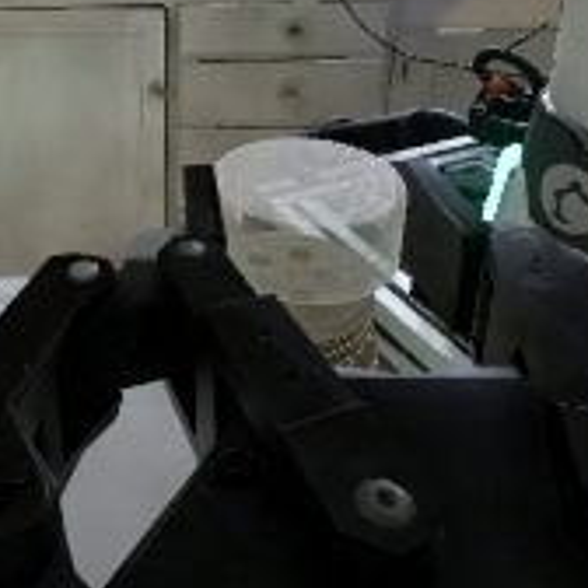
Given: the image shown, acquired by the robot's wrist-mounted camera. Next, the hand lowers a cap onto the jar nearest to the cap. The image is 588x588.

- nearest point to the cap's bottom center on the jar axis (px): (291, 243)
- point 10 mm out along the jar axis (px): (291, 238)

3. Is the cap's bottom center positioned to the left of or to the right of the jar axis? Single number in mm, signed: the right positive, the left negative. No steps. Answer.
2.3

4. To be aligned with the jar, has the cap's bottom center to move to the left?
yes
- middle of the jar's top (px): (289, 273)
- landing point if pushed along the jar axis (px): (299, 275)
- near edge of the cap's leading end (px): (298, 303)
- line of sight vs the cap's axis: 56°
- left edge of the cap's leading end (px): (209, 235)
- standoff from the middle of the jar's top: 8.6 mm
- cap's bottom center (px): (301, 245)
